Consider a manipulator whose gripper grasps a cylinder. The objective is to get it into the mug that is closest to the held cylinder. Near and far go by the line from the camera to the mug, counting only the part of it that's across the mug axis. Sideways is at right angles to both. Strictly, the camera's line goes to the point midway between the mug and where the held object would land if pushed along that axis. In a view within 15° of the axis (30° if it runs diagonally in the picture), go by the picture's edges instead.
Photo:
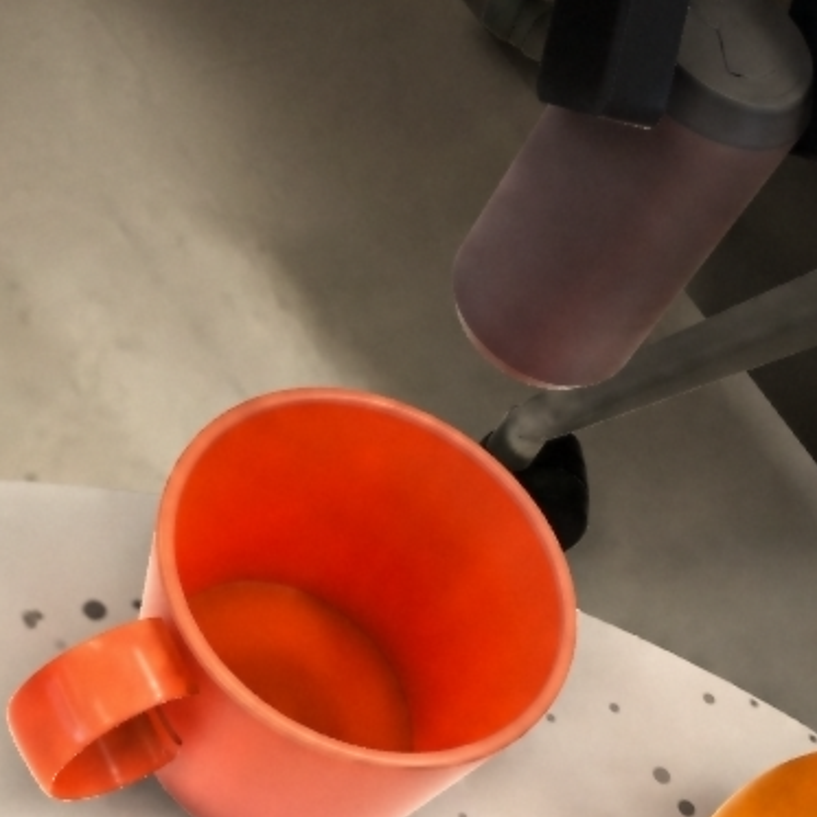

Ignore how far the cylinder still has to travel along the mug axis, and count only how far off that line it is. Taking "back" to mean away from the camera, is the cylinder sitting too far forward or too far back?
too far back

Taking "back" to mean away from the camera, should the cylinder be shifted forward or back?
forward

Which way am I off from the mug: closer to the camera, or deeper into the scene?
Deeper into the scene.
